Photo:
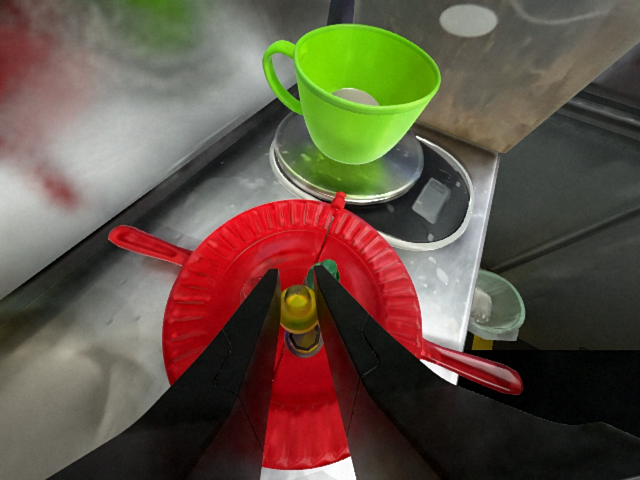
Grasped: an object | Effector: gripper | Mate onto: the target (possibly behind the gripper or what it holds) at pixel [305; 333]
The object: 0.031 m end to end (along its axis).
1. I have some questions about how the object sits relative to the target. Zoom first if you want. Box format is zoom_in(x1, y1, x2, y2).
zoom_in(230, 260, 360, 390)
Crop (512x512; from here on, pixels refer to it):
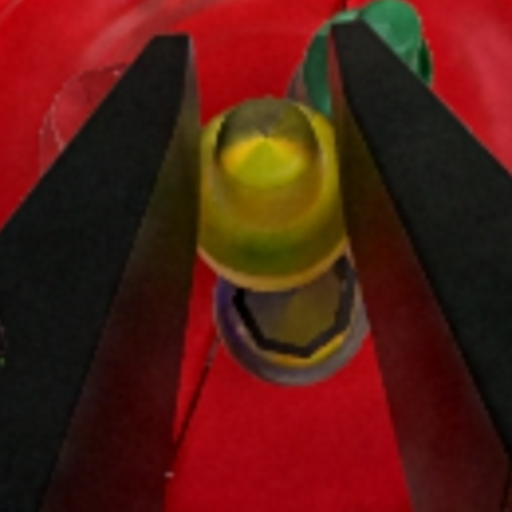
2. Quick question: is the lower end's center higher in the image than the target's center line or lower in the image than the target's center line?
Higher
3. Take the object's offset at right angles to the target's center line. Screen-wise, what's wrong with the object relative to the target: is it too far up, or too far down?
It's too far up on the screen.
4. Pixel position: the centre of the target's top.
(296, 288)
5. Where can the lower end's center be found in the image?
(272, 205)
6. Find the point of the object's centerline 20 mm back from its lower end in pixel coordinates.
(269, 168)
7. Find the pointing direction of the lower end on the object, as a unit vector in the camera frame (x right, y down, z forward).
[-0.07, 0.50, 0.86]
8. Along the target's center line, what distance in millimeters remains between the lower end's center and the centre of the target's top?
Unclear from nearly end-on: roughly 0 to 13 mm. A look from the side would help.
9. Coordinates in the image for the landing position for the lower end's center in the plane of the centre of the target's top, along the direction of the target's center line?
(273, 214)
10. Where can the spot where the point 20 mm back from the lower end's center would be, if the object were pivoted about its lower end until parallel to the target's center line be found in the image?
(271, 175)
